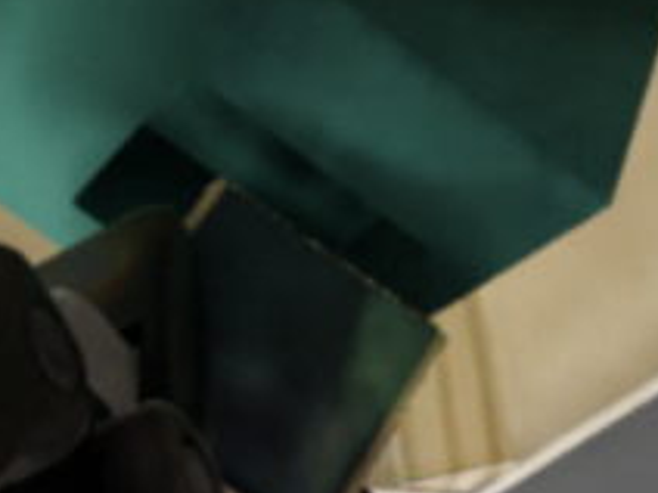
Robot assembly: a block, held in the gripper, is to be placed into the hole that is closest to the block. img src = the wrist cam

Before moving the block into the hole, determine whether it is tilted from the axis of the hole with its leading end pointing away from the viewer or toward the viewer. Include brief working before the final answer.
Leading end at x=296, y=303
10 mm back along its center line: x=250, y=372
If it were straight, that would be at x=263, y=372
The difference has a component of 6.9 px away from the viewer
At about 4.95 px/mm, that's 6.9 / 4.95 = 1.4 mm
Its tail end leans asin(1.4 / 10) = 8° that way, so its leading end points toward the viewer
Final answer: Toward
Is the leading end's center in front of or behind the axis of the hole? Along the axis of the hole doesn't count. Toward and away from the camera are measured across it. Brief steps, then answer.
Leading end at x=296, y=303, hole at x=240, y=225
Gap along the axis ≈ 4.8 mm
Pushed straight in, it lands at x=311, y=271
Its miss has a component of 9.2 px away from the viewer
Scale that way ≈ 5.26 px/mm
Offset = 9.2 / 5.26 = 1.7 mm
Final answer: Behind
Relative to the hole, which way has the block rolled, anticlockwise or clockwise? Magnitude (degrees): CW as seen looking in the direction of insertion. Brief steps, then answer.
Across its leading end, its midline runs from x=189, y=229 to x=404, y=378
Matched to the hole, that would run from x=196, y=220 to x=394, y=384
So it's rolled about 11° anticlockwise
Final answer: 11° anticlockwise
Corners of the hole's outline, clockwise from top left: x=189, y=71, x=432, y=251, x=282, y=354, x=69, y=202
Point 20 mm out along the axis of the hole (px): x=167, y=361
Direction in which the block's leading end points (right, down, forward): [0.52, -0.69, 0.50]
